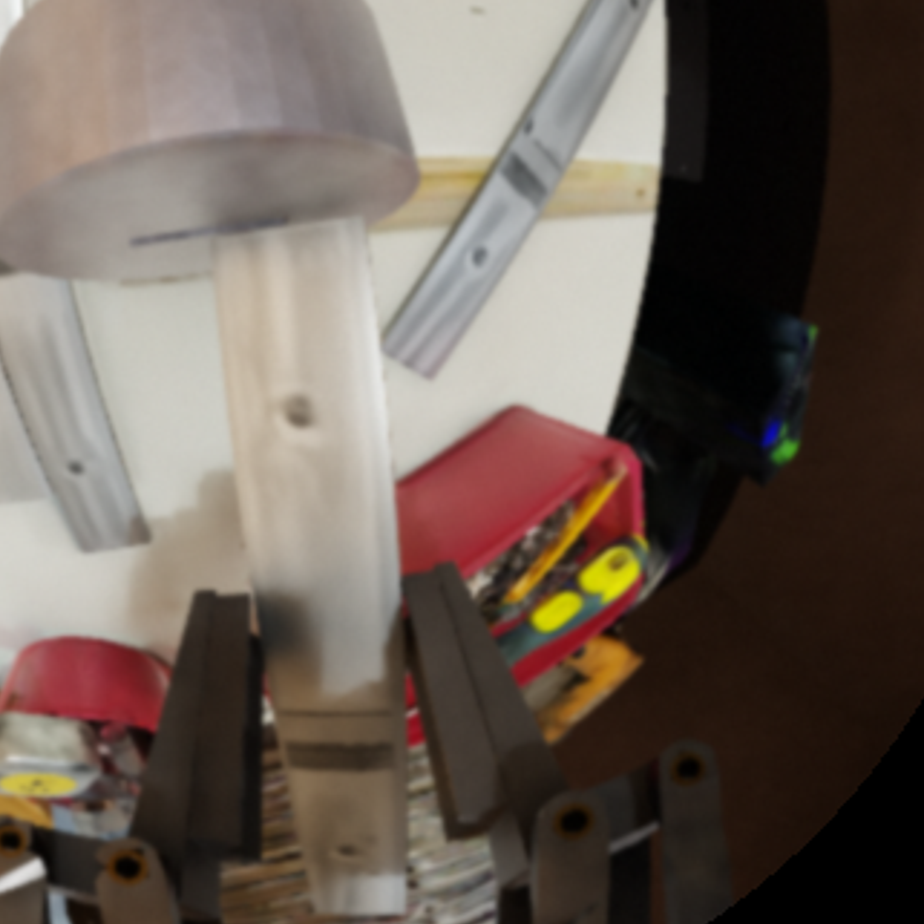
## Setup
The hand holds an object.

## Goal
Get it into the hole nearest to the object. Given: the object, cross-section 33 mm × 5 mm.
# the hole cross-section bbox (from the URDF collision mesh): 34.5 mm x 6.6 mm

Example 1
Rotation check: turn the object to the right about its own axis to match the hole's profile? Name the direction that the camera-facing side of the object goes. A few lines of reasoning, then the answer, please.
Across its leading end, its midline runs from (212, 241) to (364, 217)
Matched to the hole, that would run from (207, 235) to (360, 224)
So it's rolled about 22° to the left
=> Yes
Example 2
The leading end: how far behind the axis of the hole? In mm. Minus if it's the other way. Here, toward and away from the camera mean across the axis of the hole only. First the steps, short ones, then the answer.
Leading end at (286, 229), hole at (208, 231)
Gap along the axis ≈ 2.9 mm
Pushed straight in, it lands at (284, 216)
Its miss has a component of 1.7 px toward the viewer
Scale that way ≈ 1.28 px/mm
Offset = 1.7 / 1.28 = 1.3 mm
=> -1.3
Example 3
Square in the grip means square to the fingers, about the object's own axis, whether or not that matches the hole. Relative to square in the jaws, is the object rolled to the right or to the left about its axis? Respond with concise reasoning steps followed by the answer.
Across its leading end, its midline runs from (212, 241) to (364, 217)
Square in the fingers, that would run from (208, 238) to (364, 220)
So it's rolled about 10° to the left
=> Left
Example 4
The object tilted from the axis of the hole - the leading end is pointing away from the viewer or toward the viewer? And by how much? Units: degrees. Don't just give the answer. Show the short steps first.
If it were straight, the object would be seen about 76° from end-on
It's seen about 77° from end-on
Its back end leans 77 - 76 = 1° away from the viewer, so its leading end points toward the viewer
=> 1° toward
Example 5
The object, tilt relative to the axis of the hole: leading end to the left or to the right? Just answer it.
Right
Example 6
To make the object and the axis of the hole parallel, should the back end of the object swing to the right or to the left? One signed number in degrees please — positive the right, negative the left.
4
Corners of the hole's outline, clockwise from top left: (126, 239), (290, 215), (285, 224), (130, 247)
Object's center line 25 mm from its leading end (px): (299, 348)
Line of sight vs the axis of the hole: 74°
